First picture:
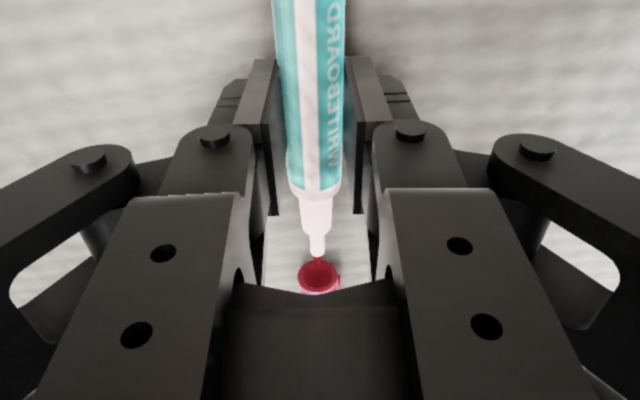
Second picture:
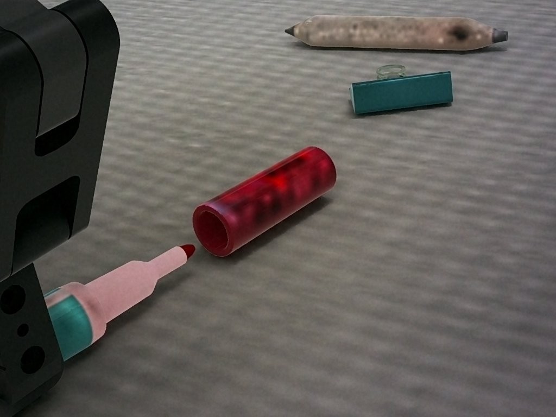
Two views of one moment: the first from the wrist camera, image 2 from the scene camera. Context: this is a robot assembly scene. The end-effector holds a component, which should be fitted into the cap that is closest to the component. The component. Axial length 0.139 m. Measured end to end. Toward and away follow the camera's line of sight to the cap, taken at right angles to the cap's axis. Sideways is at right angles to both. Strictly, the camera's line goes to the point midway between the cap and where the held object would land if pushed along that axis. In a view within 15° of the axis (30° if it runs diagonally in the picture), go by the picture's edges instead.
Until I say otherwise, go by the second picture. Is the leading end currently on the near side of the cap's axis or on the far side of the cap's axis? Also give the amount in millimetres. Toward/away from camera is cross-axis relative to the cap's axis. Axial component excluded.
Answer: Far side, 1.2 mm

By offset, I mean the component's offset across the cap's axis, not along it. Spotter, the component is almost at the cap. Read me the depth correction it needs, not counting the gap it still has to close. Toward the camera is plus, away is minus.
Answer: +1.2 mm
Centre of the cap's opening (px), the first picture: (317, 274)
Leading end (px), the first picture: (317, 259)
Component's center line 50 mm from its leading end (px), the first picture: (313, 151)
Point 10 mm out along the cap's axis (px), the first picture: (316, 258)
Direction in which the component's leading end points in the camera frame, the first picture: [0.02, 0.73, 0.69]
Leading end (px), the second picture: (192, 247)
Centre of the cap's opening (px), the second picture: (211, 231)
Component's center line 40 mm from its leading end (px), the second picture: (77, 314)
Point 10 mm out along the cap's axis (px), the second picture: (185, 246)
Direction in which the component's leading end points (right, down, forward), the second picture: [0.67, -0.39, 0.63]
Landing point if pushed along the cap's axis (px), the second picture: (211, 236)
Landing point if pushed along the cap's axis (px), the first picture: (318, 271)
